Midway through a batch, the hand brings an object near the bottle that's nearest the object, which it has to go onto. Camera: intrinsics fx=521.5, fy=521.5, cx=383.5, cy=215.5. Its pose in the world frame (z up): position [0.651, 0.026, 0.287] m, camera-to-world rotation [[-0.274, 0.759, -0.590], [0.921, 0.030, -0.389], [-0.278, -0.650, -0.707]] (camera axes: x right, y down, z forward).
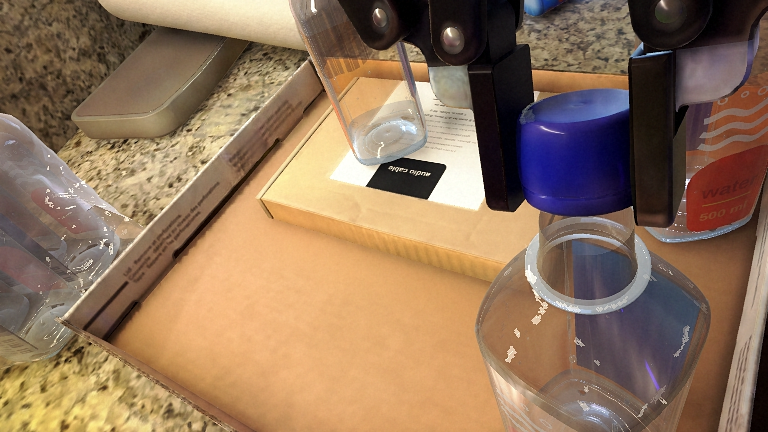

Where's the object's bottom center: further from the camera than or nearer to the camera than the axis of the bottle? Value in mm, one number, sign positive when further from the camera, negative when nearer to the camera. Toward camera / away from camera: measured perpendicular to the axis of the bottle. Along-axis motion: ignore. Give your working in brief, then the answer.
Bottom at (585, 190), bottle at (585, 218)
Gap along the axis ≈ 8.9 mm
Pushed straight on, it lands at (585, 213)
Its miss has a component of 5.4 px further from the camera
Scale that way ≈ 2.95 px/mm
Offset = 5.4 / 2.95 = 1.8 mm
Answer: 1.8
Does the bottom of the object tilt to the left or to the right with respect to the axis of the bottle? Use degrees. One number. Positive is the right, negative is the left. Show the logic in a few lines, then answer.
Bottom at (585, 190)
20 mm back along its center line: (579, 111)
If it were straight, that would be at (584, 127)
The difference has a component of 5.7 px to the left
At about 4.76 px/mm, that's 5.7 / 4.76 = 1.2 mm
Its top leans asin(1.2 / 20) = 3° that way, so its bottom points to the right
Answer: 3
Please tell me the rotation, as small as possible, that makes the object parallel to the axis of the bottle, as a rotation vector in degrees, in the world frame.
[-5, 21, 0]
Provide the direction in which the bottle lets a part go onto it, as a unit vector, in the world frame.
[0.00, 0.00, -1.00]
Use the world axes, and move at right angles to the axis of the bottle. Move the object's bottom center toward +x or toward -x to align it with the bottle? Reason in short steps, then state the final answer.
Move to the right ≈ -0.1 mm, along [-0.05, 1.00, 0.00]
Move further from the camera ≈ -1.8 mm, along [-1.00, -0.05, 0.00]
x: -0.1 × -0.05 + -1.8 × -1.0 = 1.8 mm
Answer: +x
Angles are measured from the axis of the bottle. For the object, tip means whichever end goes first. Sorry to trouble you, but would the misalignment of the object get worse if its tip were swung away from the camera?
No
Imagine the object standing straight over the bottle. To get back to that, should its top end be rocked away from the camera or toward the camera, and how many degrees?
Toward the camera, 22 degrees.
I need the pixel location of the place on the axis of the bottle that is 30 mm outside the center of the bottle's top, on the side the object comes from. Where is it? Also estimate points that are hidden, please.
(584, 129)
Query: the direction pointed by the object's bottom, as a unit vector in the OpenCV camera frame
[0.23, 0.88, 0.41]
